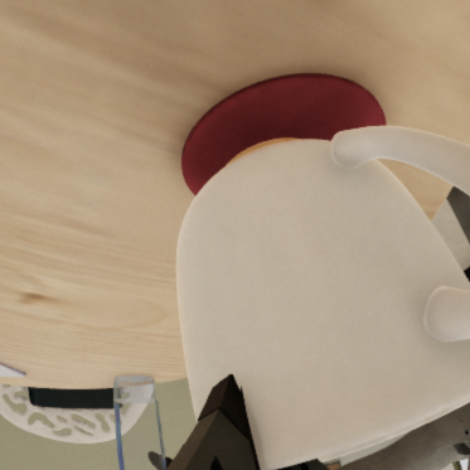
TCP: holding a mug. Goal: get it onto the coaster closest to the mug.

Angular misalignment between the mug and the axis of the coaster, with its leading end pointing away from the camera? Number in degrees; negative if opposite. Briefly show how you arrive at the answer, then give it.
If it were straight, the mug would be seen about 55° from end-on
It's seen about 51° from end-on
Its tail end leans 55 - 51 = 4° toward the camera, so its leading end points away from the camera
=> +4
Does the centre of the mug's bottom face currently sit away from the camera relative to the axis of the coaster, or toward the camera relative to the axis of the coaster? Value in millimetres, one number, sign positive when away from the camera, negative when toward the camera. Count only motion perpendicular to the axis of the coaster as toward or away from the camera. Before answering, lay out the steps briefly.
Leading end at (273, 180), coaster at (288, 160)
Gap along the axis ≈ 17.0 mm
Pushed straight on, it lands at (265, 149)
Its miss has a component of 16.8 px toward the camera
Scale that way ≈ 1.42 px/mm
Offset = 16.8 / 1.42 = 11.8 mm
=> -11.8
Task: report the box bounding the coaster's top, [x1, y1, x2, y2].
[182, 78, 386, 217]
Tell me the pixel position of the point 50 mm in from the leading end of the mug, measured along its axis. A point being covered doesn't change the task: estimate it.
(313, 289)
